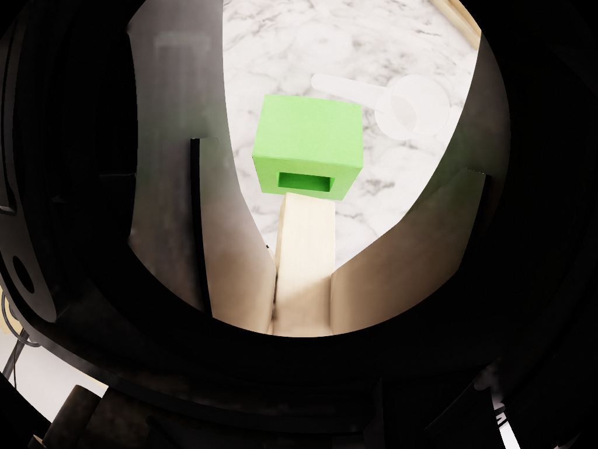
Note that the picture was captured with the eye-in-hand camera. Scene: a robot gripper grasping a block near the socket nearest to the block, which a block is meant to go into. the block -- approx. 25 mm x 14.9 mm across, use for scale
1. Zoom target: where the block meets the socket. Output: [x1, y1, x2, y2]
[190, 100, 420, 330]
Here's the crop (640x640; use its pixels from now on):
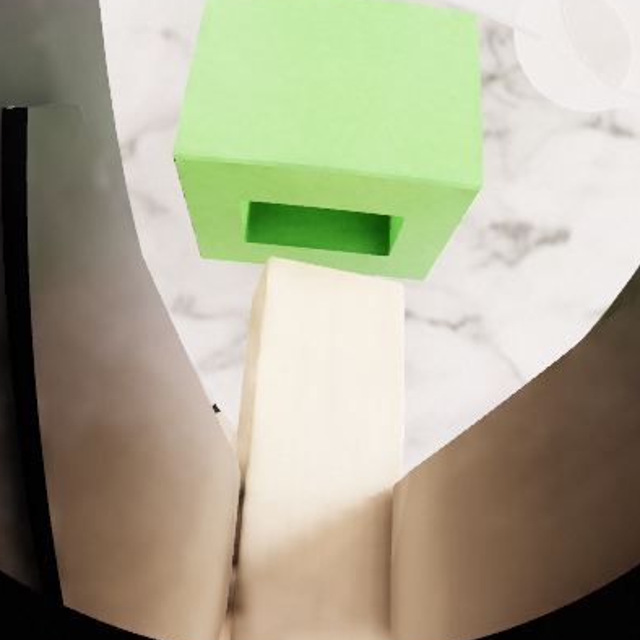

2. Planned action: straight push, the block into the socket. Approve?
Not yet. Tilt the block's tail end 12.6° away from the camera, pivoting on its leading end. Twist it 11.8° counterclockwise, as seen from its tail end. Shift the block 2.2 mm left. Then slide it straight in.

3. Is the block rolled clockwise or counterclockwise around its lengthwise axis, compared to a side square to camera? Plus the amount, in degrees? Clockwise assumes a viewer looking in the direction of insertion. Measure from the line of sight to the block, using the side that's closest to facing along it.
Clockwise, 15.2°

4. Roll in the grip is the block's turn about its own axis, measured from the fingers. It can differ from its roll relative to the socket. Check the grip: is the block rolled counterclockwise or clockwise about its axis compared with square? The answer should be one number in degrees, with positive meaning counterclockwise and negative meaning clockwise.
-12.2

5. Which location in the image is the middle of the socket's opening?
(319, 229)

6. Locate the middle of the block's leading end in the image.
(326, 288)

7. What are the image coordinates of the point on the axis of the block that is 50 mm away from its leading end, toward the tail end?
(309, 566)

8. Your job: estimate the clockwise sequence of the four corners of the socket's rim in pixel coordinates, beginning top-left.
(239, 199), (405, 217), (388, 256), (244, 242)

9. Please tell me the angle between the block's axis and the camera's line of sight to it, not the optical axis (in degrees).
58.5°

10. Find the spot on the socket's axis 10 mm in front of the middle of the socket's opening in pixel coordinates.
(315, 279)

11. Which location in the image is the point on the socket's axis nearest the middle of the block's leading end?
(314, 287)

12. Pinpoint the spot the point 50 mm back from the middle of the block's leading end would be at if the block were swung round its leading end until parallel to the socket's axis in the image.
(301, 567)

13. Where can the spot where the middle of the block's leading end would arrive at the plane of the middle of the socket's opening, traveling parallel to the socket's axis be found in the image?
(331, 231)
